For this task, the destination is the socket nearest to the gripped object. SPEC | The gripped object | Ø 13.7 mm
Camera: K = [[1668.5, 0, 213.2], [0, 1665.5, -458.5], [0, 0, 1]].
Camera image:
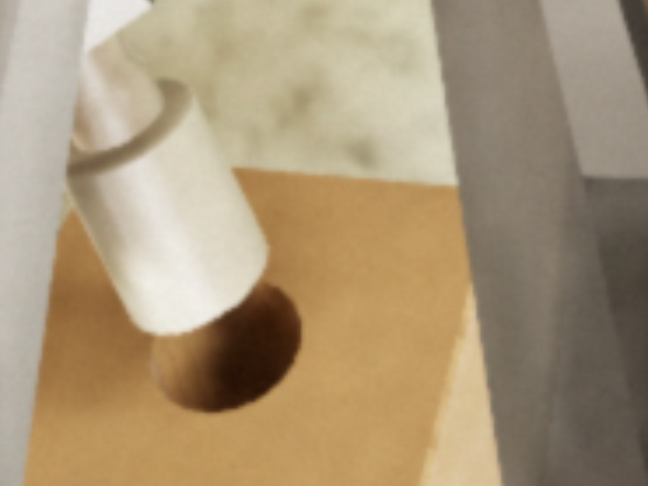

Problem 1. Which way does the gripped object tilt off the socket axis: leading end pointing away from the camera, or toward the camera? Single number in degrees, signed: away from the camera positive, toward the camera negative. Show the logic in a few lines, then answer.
If it were straight, the gripped object would be seen about 45° from end-on
It's seen about 60° from end-on
Its rear end leans 60 - 45 = 15° away from the camera, so its leading end points toward the camera
Final answer: -15
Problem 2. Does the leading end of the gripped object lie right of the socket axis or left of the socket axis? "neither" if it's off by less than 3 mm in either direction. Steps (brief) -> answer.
Leading end at (200, 281), socket at (225, 342)
Gap along the axis ≈ 8.6 mm
Pushed straight in, it lands at (224, 347)
Its miss has a component of 3.0 px left
Scale that way ≈ 10.87 px/mm
Offset = 3.0 / 10.87 = 0.3 mm
Final answer: neither
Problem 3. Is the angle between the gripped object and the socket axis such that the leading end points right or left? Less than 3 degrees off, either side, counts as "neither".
right
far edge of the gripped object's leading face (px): (189, 242)
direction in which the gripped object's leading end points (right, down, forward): [0.41, 0.90, 0.16]
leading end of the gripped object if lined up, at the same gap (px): (202, 276)
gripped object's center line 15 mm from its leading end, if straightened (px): (157, 159)
